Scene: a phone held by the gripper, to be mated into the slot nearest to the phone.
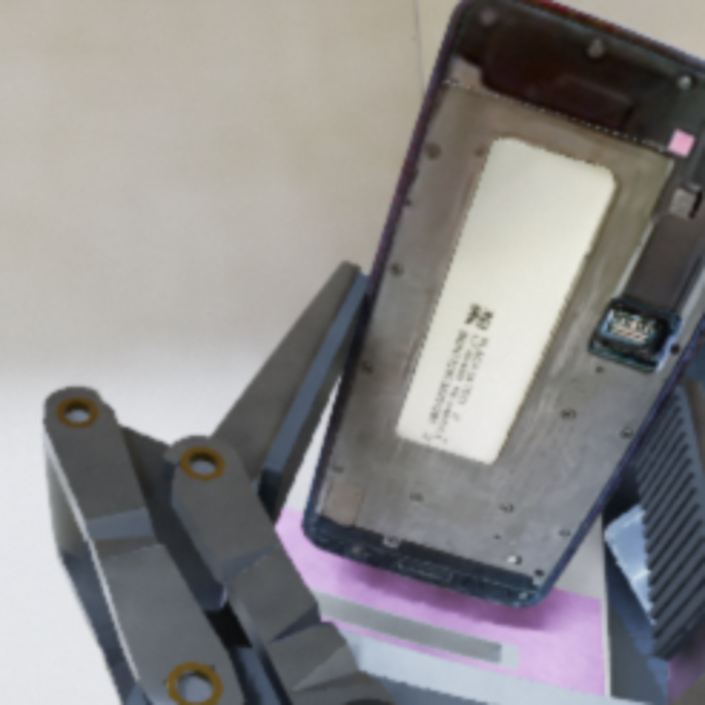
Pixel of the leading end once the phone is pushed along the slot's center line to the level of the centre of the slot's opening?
[395, 621]
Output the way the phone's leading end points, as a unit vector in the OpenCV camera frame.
[-0.31, 0.83, 0.47]
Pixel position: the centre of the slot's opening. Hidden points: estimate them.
[390, 624]
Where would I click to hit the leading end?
[418, 572]
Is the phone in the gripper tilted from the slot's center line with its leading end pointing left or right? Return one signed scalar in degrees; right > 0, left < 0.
0
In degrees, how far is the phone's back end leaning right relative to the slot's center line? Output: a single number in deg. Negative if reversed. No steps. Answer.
0
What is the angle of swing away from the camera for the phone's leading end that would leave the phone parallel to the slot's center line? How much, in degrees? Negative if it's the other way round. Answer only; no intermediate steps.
-1
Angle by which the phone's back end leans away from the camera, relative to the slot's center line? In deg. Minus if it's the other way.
-1
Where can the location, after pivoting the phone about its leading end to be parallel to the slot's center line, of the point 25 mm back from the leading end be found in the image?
[446, 515]
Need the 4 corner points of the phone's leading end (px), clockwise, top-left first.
[315, 529], [523, 592], [522, 612], [309, 548]
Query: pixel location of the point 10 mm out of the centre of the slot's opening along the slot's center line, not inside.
[399, 606]
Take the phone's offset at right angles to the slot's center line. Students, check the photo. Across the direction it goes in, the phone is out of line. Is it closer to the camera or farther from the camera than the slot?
Farther
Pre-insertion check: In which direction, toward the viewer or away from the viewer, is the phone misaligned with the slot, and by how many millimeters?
Away from the viewer, 1.9 mm
